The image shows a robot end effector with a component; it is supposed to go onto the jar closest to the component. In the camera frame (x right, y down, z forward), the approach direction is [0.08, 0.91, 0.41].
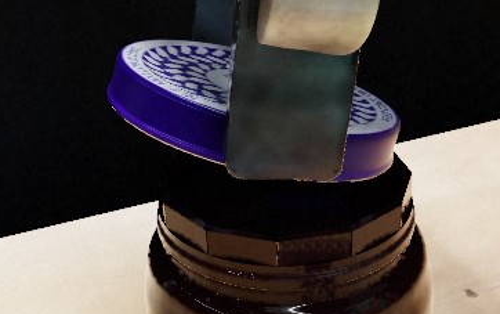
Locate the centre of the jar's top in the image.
[281, 172]

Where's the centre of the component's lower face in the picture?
[249, 120]

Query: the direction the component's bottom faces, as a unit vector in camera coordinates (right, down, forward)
[-0.21, 0.93, 0.31]

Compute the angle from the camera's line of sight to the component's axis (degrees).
74°

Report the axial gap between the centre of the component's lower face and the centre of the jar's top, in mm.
14 mm

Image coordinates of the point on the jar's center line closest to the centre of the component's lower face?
[280, 117]

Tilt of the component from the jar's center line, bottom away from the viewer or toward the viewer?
Toward

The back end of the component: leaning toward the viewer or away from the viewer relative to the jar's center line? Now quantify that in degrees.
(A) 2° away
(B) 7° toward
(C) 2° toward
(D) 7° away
D

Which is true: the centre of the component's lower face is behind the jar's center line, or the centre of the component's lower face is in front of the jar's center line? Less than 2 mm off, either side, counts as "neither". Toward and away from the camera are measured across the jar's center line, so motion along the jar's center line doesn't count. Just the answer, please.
neither

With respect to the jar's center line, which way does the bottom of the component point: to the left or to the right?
Left

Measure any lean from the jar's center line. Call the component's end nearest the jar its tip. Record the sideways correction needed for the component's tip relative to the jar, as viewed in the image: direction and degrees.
Right, 16°
